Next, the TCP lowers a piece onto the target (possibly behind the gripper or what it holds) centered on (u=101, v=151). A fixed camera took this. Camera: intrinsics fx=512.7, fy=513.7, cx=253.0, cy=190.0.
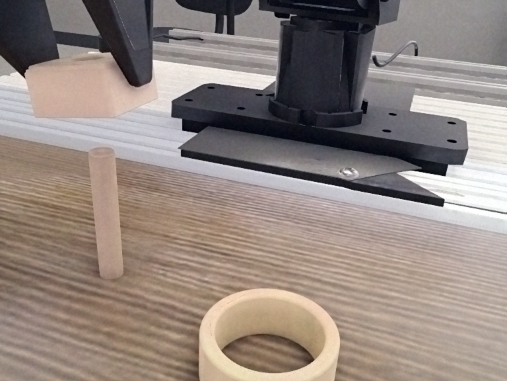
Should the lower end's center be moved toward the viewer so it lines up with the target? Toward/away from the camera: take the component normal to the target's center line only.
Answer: yes

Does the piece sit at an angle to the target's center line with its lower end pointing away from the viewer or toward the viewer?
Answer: toward

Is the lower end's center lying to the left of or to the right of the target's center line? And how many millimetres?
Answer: 0.5 mm right

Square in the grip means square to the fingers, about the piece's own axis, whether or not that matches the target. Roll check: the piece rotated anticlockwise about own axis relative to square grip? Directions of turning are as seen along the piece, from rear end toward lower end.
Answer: no

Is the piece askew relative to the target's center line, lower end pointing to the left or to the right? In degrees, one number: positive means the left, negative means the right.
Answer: -6

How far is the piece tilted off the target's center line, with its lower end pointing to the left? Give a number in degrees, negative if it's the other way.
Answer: -6

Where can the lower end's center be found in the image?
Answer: (99, 107)

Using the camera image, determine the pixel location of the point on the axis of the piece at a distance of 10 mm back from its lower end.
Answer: (93, 76)

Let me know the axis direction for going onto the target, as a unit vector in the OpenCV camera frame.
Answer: [-0.05, 0.90, 0.44]

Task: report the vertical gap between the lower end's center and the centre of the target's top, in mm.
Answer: 14.7

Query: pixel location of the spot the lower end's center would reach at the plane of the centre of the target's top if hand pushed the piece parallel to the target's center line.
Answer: (103, 149)
